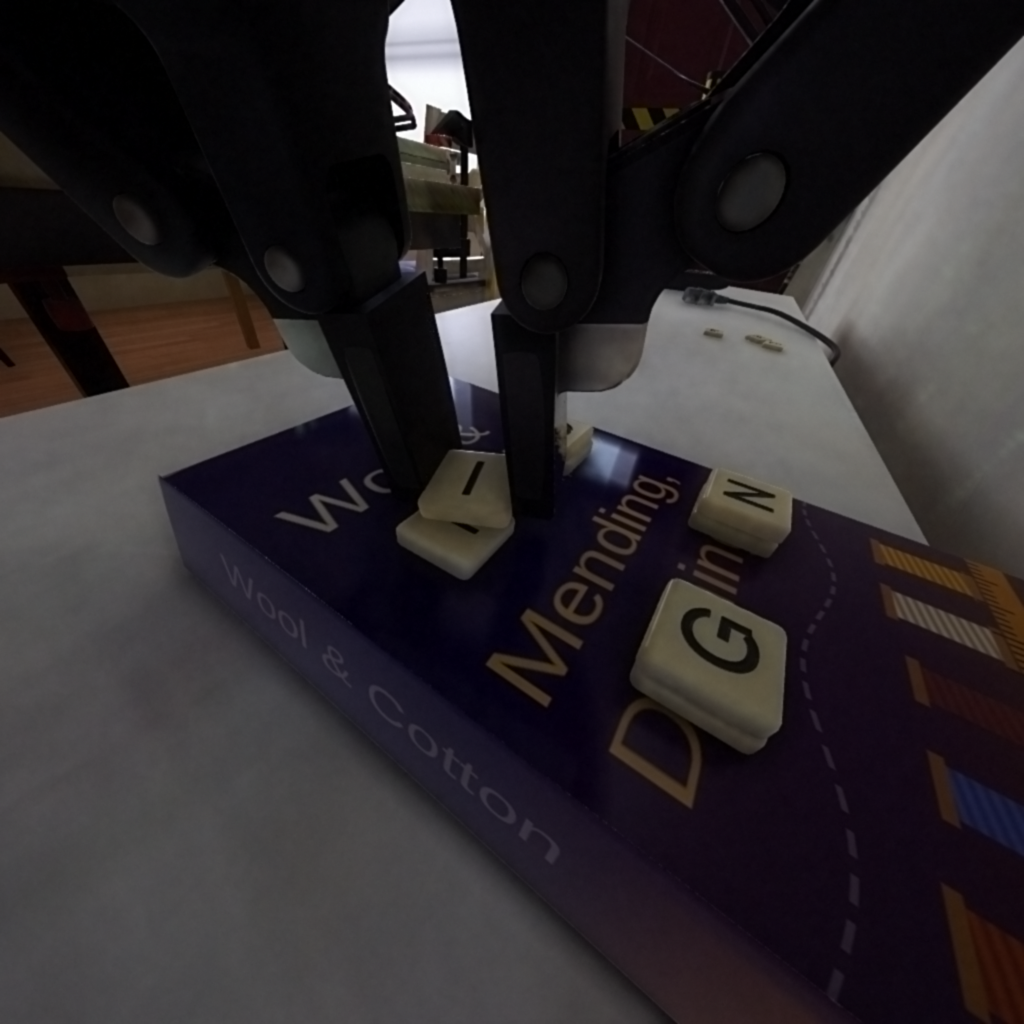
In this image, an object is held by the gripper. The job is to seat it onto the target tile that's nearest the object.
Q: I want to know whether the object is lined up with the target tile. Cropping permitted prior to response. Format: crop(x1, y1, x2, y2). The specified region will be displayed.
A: crop(380, 390, 620, 630)
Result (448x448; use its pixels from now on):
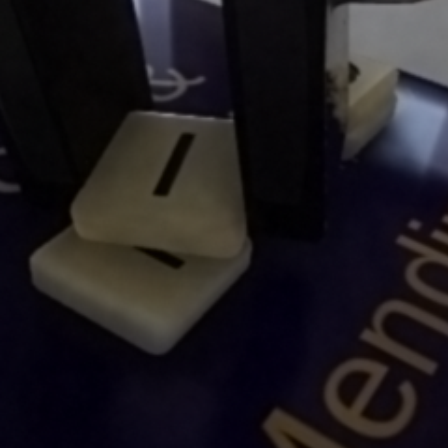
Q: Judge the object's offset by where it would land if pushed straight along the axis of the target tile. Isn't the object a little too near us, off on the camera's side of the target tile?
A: No
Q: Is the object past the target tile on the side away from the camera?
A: Yes
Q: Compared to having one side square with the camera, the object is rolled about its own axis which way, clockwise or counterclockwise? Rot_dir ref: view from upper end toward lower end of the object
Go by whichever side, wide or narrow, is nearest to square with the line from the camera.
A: clockwise
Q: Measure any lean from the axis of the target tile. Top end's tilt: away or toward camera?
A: toward
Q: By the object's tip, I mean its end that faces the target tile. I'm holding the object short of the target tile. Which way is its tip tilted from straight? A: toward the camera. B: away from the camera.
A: B
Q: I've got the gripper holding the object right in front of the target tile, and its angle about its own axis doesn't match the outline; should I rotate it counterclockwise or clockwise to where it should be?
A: Rotate it 18° clockwise.
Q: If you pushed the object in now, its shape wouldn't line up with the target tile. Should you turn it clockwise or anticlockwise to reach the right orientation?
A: Turn it clockwise.
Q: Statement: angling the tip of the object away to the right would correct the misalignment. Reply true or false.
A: false
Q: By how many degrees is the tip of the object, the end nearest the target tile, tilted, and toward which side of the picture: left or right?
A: 9° to the right
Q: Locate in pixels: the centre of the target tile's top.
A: (144, 245)
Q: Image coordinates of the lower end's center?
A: (179, 191)
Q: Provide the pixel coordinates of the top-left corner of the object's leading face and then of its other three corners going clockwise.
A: (131, 133), (275, 148), (238, 262), (72, 238)
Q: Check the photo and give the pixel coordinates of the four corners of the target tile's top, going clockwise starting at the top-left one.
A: (21, 256), (131, 176), (258, 235), (161, 334)
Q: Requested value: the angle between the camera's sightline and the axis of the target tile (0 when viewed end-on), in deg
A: 49°
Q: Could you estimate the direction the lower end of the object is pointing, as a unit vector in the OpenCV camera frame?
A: [0.06, 0.70, 0.71]
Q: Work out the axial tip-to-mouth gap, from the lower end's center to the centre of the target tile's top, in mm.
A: 4.0 mm
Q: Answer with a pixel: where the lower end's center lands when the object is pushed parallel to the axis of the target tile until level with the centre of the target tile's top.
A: (178, 217)
